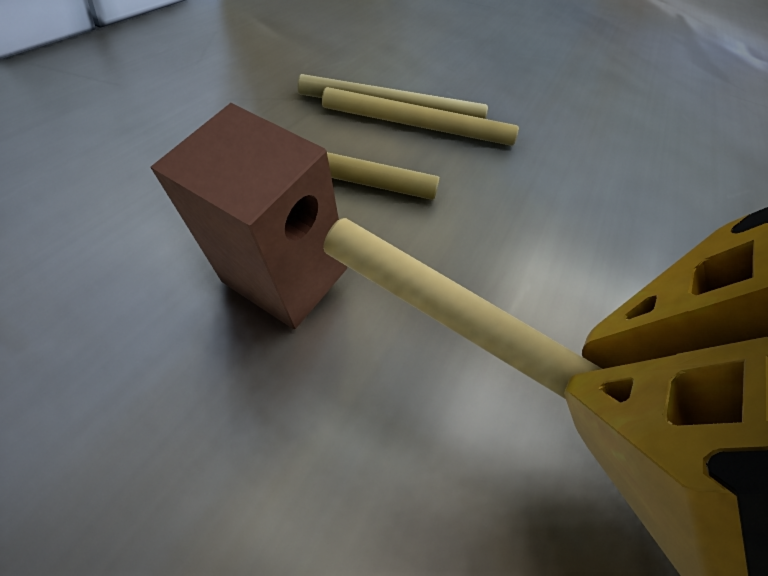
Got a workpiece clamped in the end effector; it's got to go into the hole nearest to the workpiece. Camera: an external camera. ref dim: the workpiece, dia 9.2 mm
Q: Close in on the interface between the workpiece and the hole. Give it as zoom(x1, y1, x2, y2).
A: zoom(210, 110, 450, 350)
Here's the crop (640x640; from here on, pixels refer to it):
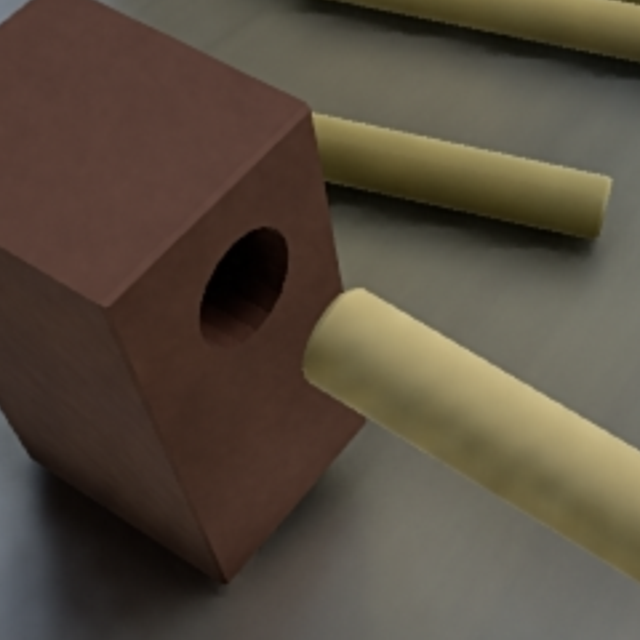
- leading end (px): (330,332)
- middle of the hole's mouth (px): (245,289)
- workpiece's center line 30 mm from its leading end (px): (634,514)
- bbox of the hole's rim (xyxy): [199, 226, 288, 349]
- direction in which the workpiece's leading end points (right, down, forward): [-0.84, -0.51, 0.18]
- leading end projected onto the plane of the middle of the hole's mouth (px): (255,290)
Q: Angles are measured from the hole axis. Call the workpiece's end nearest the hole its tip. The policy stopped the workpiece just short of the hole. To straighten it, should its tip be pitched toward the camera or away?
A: Its tip should be pitched away from the camera.
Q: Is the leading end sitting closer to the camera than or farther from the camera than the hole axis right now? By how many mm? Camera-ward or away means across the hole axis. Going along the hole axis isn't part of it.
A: farther, 1.5 mm
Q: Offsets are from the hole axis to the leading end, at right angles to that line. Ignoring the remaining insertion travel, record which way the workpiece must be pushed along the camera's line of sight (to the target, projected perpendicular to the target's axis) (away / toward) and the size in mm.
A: Toward, 1.5 mm
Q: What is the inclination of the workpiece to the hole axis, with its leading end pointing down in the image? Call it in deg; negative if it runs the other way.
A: -2
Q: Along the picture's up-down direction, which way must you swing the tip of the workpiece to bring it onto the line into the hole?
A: Downward
